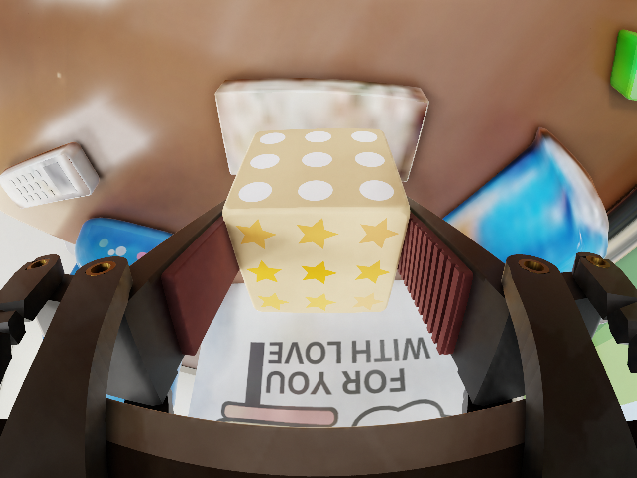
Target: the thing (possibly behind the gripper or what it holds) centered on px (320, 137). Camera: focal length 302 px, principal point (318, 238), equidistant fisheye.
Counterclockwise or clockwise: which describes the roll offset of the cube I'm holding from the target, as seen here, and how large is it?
Counterclockwise, 3.4°.

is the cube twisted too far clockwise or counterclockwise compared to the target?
counterclockwise

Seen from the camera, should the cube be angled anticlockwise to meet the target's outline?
No

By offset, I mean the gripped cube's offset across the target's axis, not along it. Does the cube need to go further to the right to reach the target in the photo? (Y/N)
N

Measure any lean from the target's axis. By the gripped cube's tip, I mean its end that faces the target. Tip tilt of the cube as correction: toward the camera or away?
As correction, the tip should be tilted 6.0° toward the camera.

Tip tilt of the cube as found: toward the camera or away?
As found, the tip is tilted 6.0° away from the camera.
